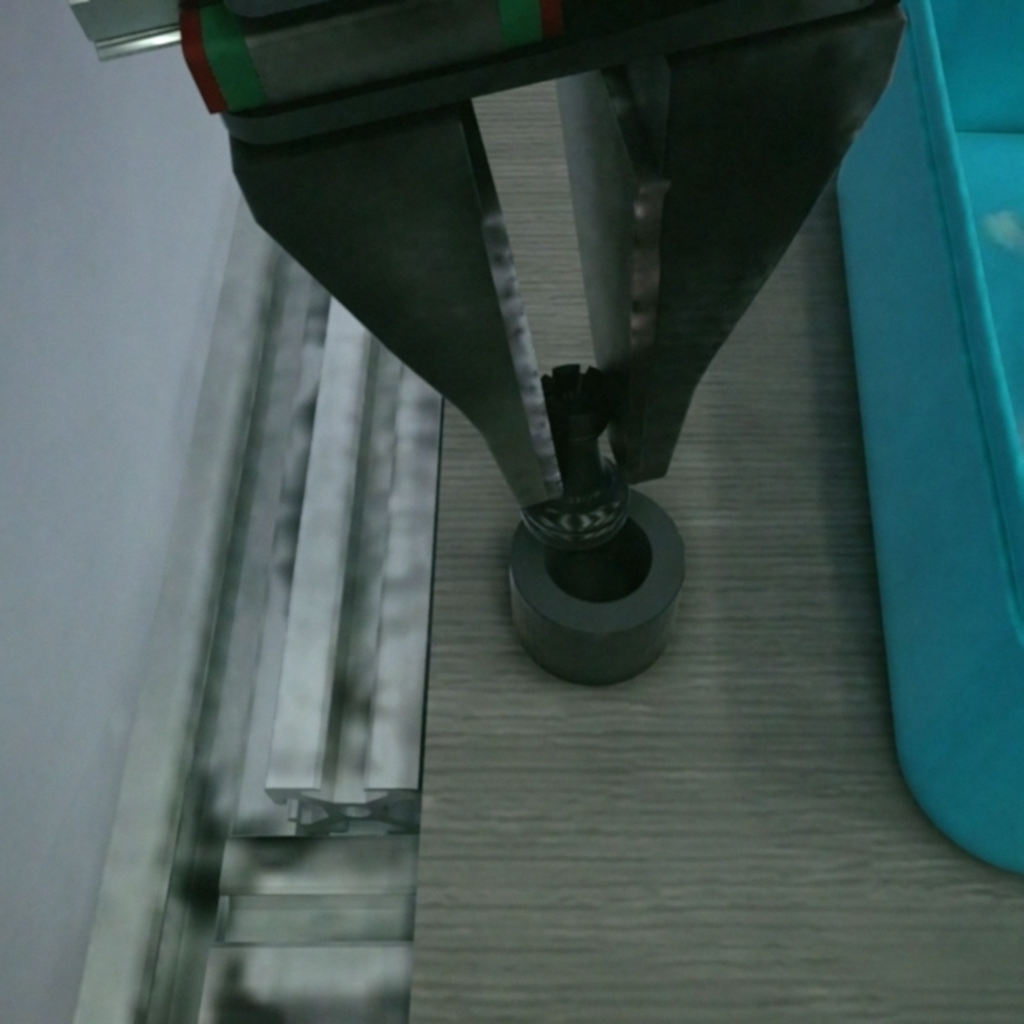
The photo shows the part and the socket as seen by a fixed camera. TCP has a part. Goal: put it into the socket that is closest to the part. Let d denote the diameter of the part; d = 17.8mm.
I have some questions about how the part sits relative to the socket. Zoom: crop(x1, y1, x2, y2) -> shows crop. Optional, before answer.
crop(340, 310, 730, 700)
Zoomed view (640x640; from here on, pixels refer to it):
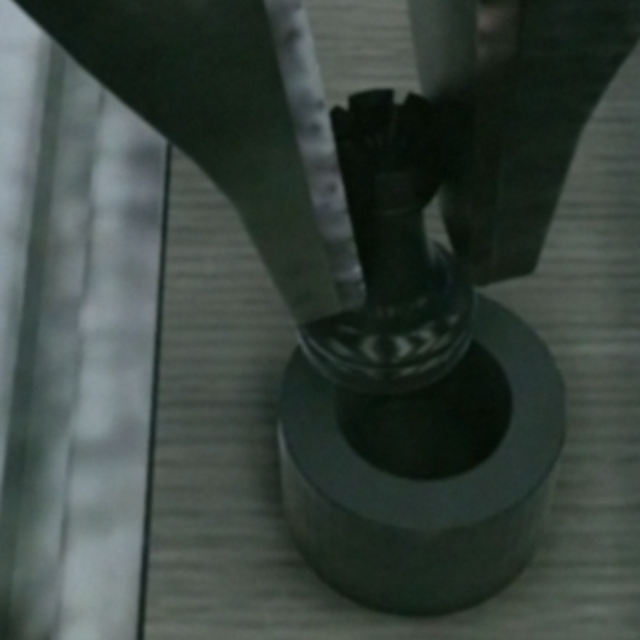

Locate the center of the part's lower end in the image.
(384, 328)

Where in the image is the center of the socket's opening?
(422, 400)

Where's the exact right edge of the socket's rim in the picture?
(513, 406)

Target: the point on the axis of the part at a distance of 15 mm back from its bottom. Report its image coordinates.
(384, 224)

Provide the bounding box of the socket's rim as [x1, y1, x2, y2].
[333, 325, 512, 480]

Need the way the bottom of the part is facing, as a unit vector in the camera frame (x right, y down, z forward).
[0.04, 0.64, 0.76]

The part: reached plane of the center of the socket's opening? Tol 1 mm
no

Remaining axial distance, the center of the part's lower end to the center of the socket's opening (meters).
0.017 m

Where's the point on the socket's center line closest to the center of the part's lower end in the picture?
(429, 318)

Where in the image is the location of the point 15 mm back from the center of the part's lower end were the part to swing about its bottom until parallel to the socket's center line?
(387, 242)

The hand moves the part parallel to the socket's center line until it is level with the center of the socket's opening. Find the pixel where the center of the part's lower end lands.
(381, 410)

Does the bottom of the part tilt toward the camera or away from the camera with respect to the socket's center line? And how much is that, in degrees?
8.0° toward

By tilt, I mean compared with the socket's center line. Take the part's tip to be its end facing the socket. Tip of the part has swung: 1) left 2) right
2

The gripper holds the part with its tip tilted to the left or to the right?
The tip is tilted to the right.

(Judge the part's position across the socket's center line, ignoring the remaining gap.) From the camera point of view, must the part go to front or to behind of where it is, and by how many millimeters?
To behind, 2 mm

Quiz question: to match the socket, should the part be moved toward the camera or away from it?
Away from it
